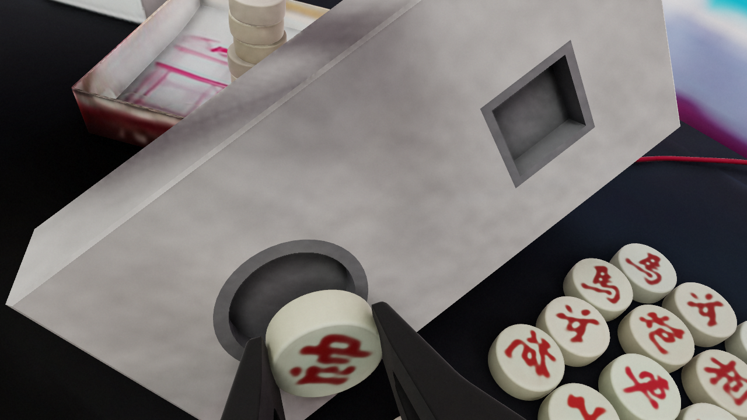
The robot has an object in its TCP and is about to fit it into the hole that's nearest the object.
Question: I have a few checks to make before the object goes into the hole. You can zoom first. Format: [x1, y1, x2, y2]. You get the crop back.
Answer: [130, 110, 440, 420]
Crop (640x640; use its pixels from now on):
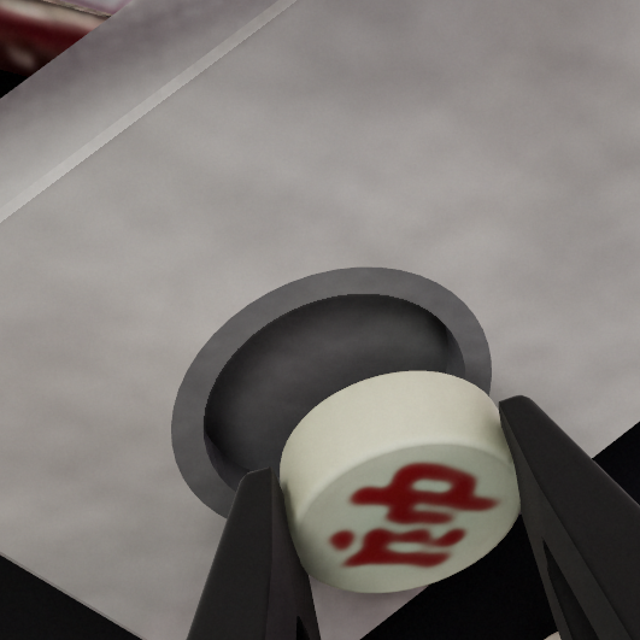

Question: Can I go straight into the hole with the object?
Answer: Not yet. Tilt the object's back end 8° to the right and 6° nearer to the camera, pivoting on its leading end. Shift the object 3.6 mm to the left and 5.6 mm nearer to the camera. Then slide it straight in.
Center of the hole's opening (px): (341,408)
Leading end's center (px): (393,449)
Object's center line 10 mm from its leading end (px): (410,518)
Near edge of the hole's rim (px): (296,308)
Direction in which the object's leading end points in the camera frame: [-0.27, -0.57, 0.77]
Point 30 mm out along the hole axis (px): (421,605)
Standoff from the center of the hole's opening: 4.0 mm
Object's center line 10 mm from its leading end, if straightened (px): (419,507)
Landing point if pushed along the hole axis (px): (383,428)
